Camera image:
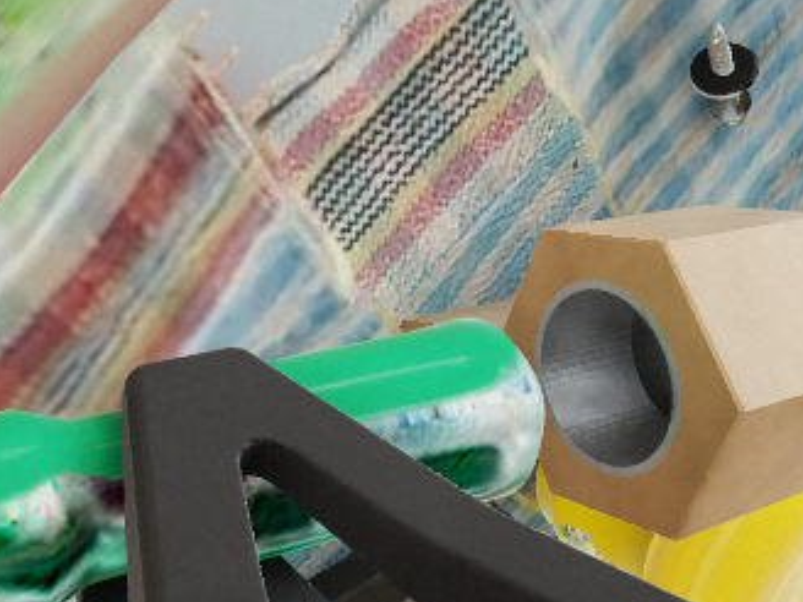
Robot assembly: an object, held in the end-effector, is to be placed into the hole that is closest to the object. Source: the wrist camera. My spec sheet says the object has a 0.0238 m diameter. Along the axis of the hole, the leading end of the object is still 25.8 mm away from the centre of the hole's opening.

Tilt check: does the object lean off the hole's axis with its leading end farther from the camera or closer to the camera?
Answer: farther

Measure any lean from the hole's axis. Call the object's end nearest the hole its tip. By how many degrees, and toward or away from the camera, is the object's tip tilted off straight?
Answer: 3 degrees, away from the camera.

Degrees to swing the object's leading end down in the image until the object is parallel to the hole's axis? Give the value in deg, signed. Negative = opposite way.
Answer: -1

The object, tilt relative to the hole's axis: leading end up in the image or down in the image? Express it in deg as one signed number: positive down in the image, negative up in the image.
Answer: 1

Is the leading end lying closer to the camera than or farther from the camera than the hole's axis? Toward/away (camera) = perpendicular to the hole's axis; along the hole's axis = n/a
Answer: closer
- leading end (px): (505, 400)
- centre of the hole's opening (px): (602, 377)
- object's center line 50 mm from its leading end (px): (174, 473)
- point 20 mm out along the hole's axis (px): (503, 402)
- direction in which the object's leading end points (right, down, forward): [0.81, -0.04, 0.58]
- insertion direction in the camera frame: [0.84, -0.08, 0.54]
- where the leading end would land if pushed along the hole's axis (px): (636, 367)
